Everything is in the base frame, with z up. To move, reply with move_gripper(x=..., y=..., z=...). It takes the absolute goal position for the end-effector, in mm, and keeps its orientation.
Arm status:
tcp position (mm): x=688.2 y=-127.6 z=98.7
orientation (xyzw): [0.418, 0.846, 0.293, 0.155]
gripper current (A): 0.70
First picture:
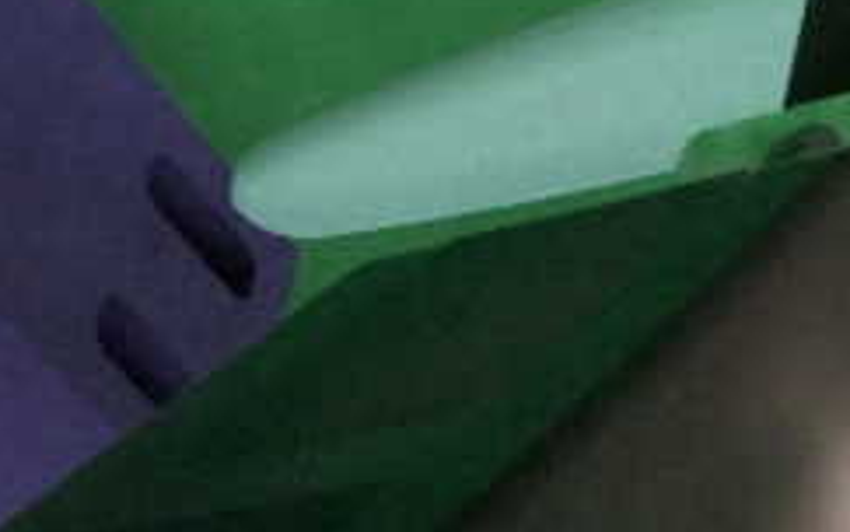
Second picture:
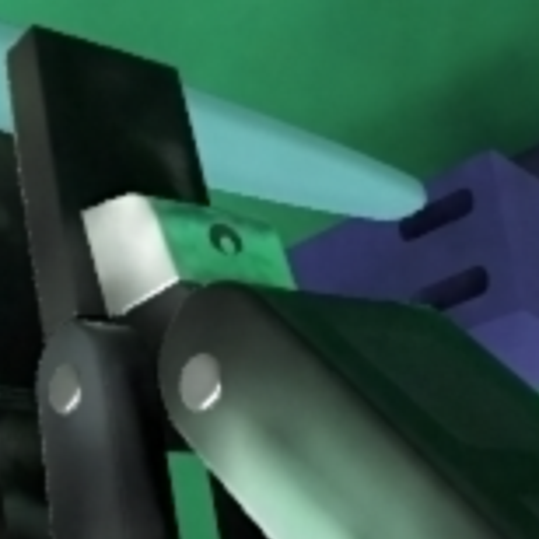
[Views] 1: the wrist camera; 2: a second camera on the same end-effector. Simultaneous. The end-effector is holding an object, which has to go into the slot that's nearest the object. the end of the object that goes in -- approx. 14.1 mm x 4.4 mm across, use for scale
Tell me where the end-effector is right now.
x=688.2 y=-127.6 z=98.7

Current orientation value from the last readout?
[0.418, 0.846, 0.293, 0.155]
